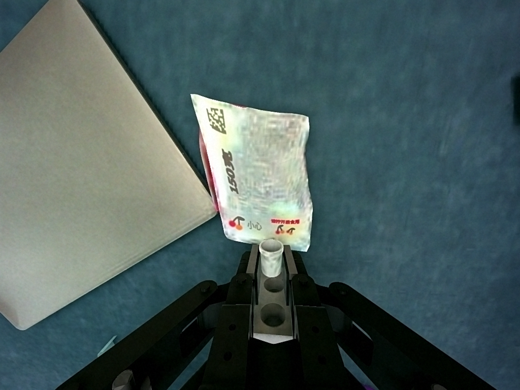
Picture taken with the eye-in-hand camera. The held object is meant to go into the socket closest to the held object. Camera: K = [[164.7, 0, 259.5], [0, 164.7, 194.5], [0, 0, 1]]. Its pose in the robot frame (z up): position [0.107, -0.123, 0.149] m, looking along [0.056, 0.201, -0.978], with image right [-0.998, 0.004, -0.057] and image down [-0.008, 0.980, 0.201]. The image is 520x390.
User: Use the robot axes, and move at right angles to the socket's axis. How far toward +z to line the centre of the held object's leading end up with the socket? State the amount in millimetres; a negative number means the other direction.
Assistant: 9.0
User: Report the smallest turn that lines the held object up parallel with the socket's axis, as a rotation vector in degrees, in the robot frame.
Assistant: [5, 0, 1]
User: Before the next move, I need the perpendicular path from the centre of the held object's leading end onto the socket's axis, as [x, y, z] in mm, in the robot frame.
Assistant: [-0.2, 0.0, 9.0]
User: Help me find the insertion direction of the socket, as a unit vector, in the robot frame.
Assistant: [-0.04, 1.00, 0.00]
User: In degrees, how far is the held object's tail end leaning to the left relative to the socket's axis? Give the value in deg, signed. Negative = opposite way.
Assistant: -1
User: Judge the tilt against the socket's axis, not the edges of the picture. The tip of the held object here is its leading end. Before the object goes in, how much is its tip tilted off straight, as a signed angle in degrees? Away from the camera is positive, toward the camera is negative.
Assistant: +5°
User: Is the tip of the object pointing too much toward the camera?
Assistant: No
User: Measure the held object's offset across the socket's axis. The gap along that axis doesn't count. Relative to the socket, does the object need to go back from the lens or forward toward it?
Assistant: Forward toward the lens, 9.0 mm.
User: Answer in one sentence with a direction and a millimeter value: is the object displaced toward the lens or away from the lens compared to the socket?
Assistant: It is displaced 9.0 mm away from the lens.
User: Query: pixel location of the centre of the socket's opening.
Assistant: (272, 314)
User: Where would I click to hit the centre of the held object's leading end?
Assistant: (271, 271)
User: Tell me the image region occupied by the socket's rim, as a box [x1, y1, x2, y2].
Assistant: [259, 303, 286, 326]
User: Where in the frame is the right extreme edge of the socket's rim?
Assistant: (286, 314)
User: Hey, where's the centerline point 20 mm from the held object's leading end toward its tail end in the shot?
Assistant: (271, 247)
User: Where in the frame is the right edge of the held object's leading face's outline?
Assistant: (281, 271)
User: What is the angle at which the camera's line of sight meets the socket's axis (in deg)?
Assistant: 43°
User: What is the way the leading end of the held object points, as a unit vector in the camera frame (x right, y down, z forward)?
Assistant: [0.03, 0.96, 0.28]
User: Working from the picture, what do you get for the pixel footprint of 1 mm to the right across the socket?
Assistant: 1.4
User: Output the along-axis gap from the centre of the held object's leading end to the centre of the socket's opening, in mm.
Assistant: 28.7 mm
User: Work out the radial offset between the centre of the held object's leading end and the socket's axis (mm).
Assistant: 9.0 mm
